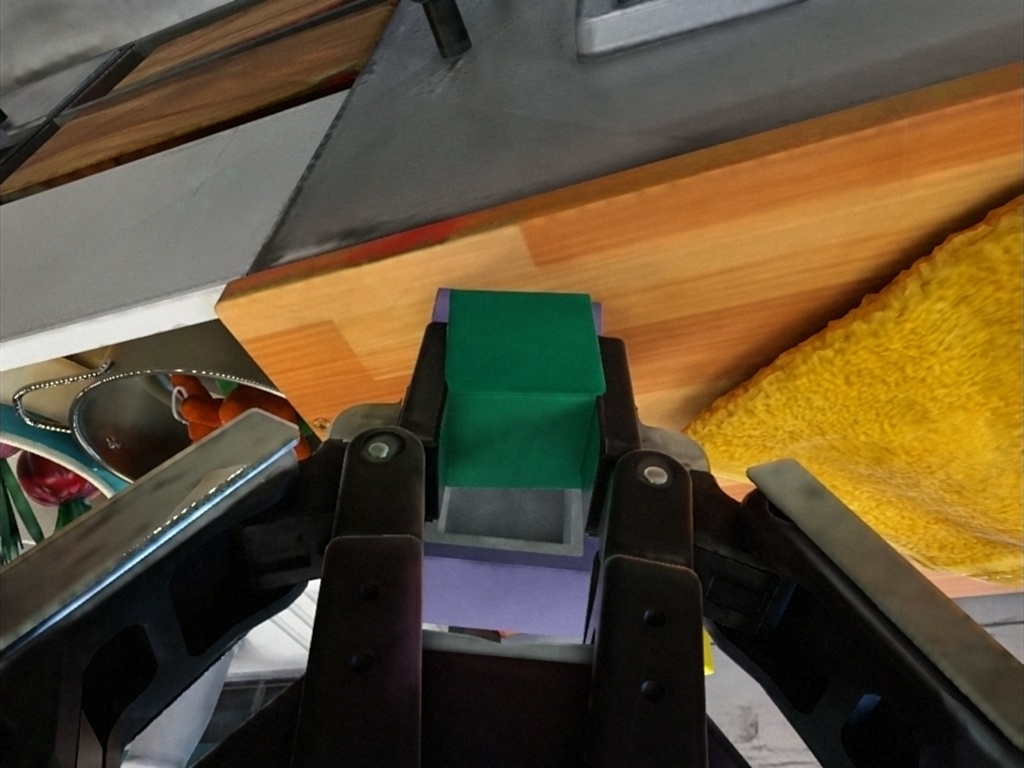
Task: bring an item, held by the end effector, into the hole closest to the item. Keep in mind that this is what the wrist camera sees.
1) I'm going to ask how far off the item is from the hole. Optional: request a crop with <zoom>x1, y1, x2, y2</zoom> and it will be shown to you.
<zoom>300, 280, 640, 620</zoom>
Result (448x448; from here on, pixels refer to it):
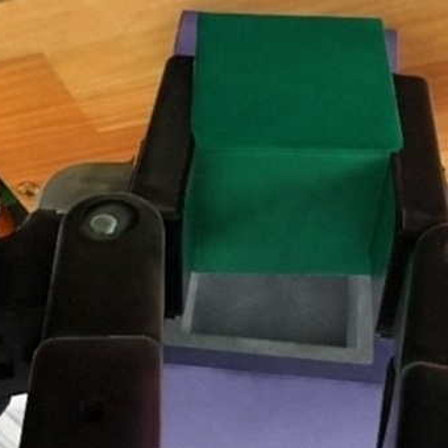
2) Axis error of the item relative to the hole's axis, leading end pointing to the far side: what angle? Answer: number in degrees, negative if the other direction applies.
-1
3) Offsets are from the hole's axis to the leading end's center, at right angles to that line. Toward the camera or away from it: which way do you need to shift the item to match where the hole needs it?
Toward
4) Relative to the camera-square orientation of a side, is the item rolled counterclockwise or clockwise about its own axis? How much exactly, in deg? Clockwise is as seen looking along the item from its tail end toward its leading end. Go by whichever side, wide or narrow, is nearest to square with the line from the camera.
counterclockwise, 6 deg
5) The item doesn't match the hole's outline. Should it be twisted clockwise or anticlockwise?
clockwise
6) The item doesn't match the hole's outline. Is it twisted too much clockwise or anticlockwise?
anticlockwise
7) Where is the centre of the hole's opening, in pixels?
(275, 267)
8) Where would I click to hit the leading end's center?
(281, 204)
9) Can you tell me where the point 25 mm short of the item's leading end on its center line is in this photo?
(292, 96)
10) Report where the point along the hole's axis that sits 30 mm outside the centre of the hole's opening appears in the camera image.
(286, 155)
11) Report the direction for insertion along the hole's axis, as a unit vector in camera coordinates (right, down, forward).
[-0.06, 0.68, 0.73]
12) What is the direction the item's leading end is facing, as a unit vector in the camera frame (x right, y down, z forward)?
[-0.06, 0.70, 0.72]
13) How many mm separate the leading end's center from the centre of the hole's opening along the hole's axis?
15.7 mm
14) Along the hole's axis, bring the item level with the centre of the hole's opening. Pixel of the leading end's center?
(276, 259)
